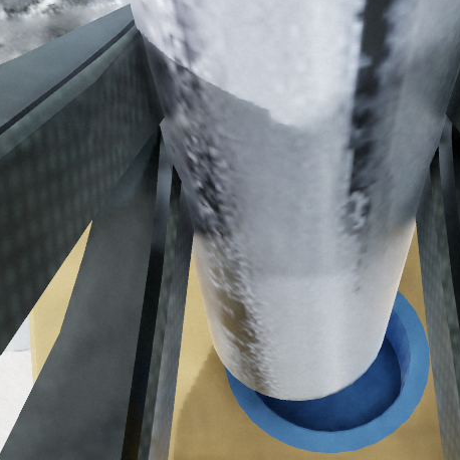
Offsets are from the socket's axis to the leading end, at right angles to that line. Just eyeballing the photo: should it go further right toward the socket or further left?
It should go further right.
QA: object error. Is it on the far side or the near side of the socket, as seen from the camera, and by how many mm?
Near side, 1 mm
